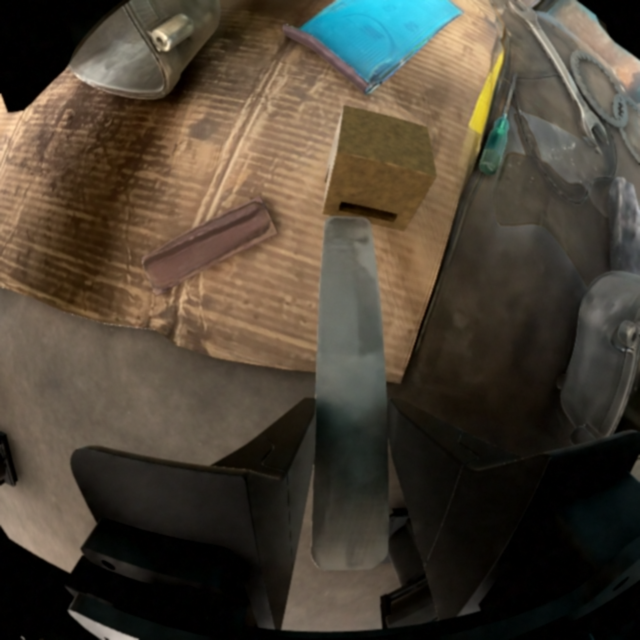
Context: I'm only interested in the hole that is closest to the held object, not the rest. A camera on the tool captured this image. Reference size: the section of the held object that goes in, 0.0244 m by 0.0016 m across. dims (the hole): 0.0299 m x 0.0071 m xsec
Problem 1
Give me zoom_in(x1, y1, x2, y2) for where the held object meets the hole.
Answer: zoom_in(250, 190, 450, 390)
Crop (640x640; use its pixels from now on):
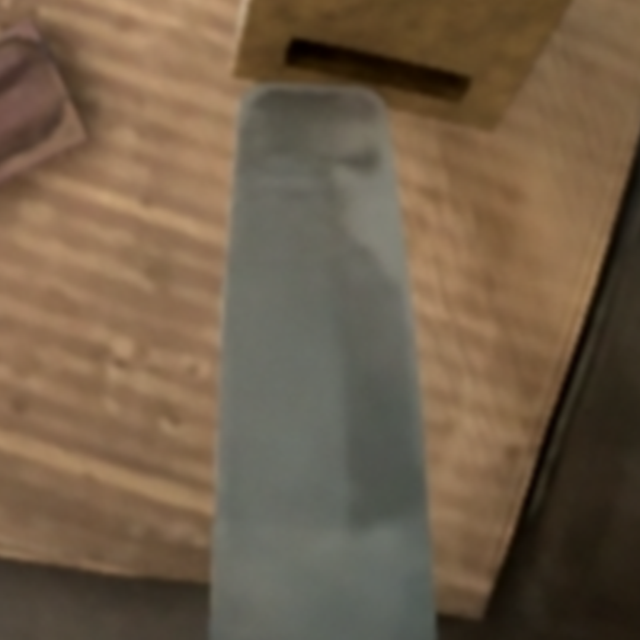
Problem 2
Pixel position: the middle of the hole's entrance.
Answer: (378, 70)
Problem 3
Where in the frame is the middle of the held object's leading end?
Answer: (314, 87)
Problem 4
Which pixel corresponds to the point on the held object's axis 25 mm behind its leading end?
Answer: (318, 208)
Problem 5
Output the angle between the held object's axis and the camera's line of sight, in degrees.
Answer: 43
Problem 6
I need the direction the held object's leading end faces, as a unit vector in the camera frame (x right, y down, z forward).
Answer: [0.03, -0.88, 0.47]
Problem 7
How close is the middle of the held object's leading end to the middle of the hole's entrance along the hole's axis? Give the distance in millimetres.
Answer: 4.0 mm
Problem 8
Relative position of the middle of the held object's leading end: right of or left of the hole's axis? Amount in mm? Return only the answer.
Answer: 9.8 mm left
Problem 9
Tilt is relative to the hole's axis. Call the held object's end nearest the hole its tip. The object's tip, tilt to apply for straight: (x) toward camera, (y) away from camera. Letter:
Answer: x
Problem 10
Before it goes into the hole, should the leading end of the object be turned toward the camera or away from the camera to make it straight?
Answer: toward
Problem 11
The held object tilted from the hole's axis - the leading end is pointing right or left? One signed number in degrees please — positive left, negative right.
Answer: 5
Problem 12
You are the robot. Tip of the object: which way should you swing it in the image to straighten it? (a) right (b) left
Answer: a
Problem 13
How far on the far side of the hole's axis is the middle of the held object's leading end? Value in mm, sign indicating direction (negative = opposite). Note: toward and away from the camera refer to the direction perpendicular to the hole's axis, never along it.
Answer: 0.9
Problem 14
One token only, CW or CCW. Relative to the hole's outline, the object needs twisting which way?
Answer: CW
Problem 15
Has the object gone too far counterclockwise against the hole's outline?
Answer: Yes
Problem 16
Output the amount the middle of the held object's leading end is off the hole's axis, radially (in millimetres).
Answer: 9.9
